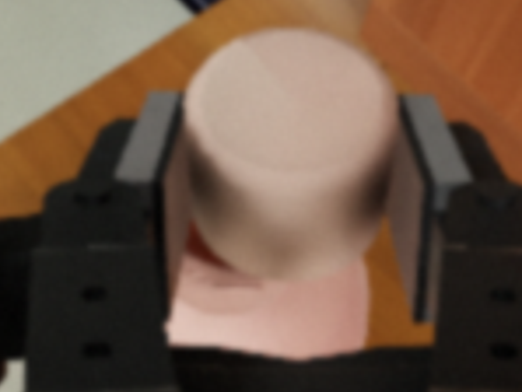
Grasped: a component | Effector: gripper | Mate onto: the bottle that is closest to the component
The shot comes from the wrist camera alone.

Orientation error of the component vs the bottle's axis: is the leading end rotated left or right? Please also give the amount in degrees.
right, 8.5°
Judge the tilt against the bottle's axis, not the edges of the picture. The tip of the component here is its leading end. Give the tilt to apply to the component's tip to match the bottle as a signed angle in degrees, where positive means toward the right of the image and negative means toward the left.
-8.5°
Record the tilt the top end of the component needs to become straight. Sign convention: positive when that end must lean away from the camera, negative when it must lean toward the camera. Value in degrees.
-8.2°
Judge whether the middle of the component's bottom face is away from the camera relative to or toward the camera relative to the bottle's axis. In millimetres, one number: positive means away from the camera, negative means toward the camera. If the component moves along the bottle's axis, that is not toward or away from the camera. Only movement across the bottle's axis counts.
-1
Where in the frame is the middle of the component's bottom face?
[288, 197]
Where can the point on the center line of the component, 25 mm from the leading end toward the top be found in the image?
[291, 109]
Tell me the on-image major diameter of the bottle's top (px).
162 px
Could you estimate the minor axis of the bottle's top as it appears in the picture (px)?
145 px
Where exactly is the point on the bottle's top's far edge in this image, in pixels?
[253, 134]
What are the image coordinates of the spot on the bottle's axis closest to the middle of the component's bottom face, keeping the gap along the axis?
[238, 179]
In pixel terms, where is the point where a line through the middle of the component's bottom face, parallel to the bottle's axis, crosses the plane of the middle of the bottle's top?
[281, 220]
